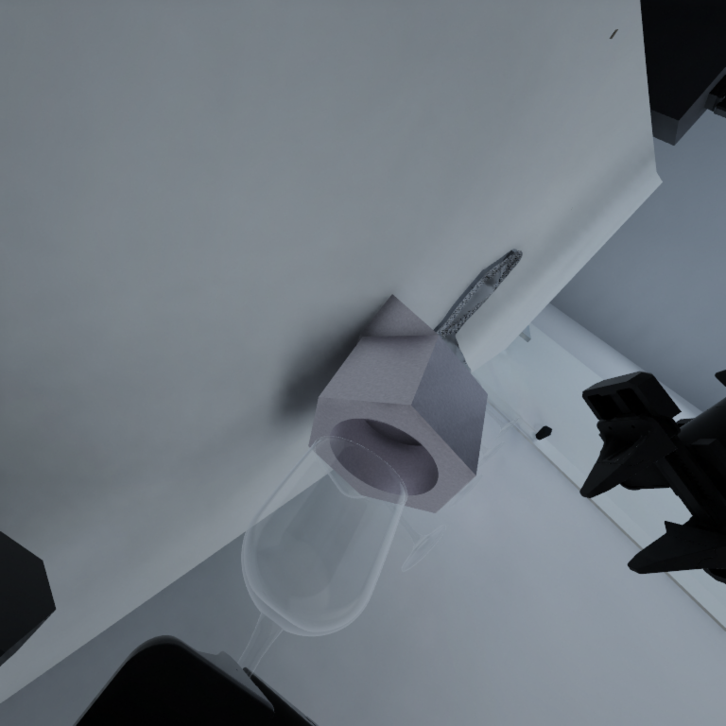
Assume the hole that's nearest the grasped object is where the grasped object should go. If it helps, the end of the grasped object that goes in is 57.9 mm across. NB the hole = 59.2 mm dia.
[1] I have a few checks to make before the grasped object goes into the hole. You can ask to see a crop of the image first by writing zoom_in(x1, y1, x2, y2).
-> zoom_in(80, 316, 490, 726)
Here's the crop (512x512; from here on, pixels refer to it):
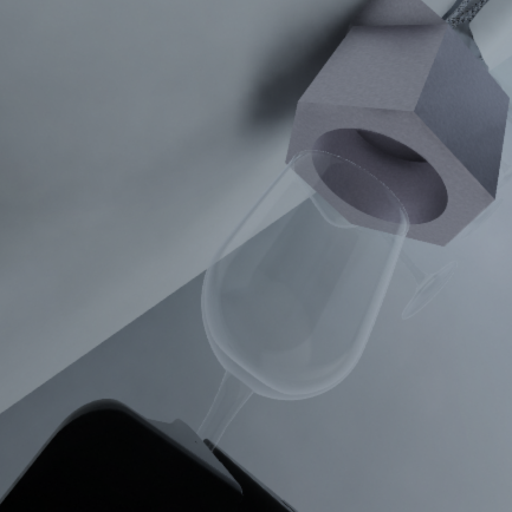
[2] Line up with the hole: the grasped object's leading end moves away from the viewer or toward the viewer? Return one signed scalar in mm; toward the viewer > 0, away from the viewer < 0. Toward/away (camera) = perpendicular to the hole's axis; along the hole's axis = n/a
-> 4.8
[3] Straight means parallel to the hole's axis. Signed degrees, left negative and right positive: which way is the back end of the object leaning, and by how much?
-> -5°
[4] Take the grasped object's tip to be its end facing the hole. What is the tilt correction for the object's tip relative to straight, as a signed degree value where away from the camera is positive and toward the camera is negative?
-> +4°
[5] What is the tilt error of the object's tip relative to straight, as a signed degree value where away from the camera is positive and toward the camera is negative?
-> -4°
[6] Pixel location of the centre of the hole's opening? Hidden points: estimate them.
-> (375, 179)
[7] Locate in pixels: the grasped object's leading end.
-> (347, 195)
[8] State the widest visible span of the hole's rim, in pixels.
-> 147
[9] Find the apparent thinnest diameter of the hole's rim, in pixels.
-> 79
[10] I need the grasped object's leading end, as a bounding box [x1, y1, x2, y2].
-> [292, 148, 409, 237]
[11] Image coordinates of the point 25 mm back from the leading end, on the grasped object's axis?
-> (314, 251)
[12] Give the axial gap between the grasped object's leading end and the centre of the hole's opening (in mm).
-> 9.2
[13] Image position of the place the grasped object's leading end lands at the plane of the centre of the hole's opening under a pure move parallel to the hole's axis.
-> (356, 177)
